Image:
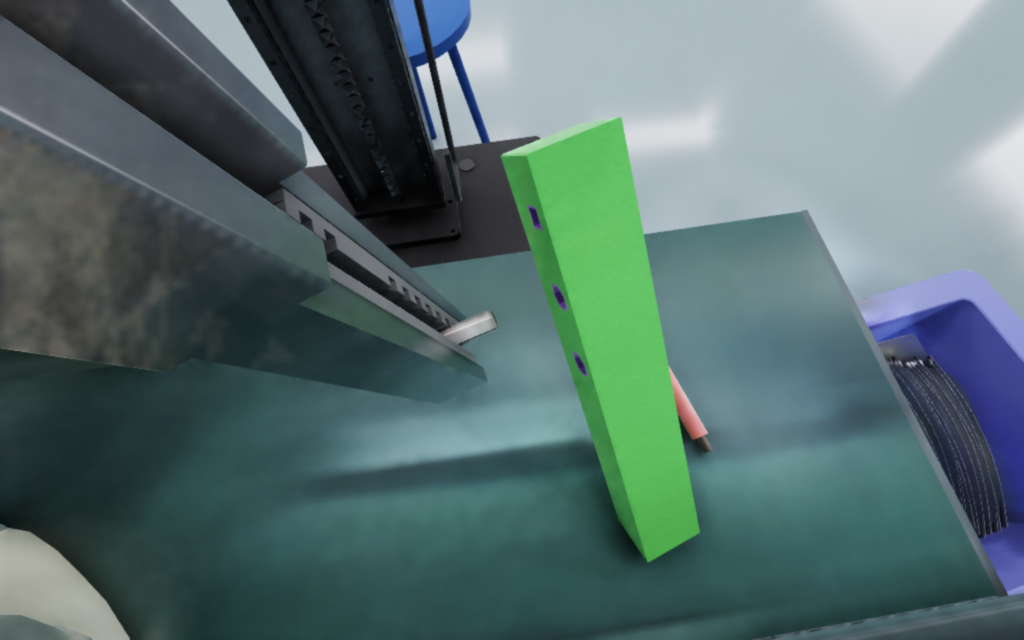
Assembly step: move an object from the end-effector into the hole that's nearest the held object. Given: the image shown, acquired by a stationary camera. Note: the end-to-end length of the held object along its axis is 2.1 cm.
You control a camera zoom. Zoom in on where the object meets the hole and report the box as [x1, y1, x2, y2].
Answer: [400, 190, 590, 380]
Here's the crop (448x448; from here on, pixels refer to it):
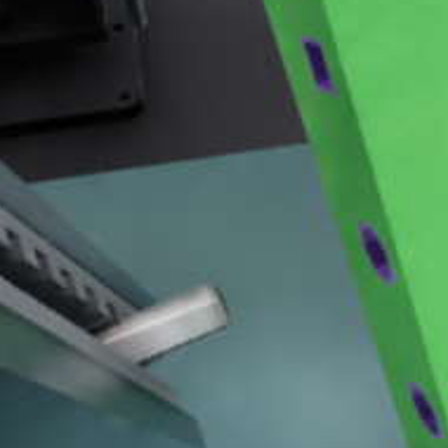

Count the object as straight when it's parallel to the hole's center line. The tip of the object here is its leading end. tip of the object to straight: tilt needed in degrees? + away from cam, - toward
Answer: +11°

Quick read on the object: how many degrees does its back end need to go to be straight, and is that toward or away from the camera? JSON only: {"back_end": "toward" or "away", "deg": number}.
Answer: {"back_end": "toward", "deg": 11}

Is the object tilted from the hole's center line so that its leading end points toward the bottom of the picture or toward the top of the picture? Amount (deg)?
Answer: Down, 1 degree

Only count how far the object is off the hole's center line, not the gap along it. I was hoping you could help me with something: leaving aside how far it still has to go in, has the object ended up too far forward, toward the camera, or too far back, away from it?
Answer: back

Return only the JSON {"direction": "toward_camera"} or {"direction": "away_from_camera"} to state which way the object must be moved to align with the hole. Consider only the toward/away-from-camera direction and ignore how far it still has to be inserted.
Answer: {"direction": "toward_camera"}

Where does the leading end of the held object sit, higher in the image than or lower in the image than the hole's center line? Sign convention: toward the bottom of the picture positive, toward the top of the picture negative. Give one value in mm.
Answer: -1.6
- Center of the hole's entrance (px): [376, 253]
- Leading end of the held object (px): [223, 303]
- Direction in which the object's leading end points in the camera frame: [0.92, -0.39, -0.06]
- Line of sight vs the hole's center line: 75 degrees
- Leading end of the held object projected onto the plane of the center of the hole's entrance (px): [360, 241]
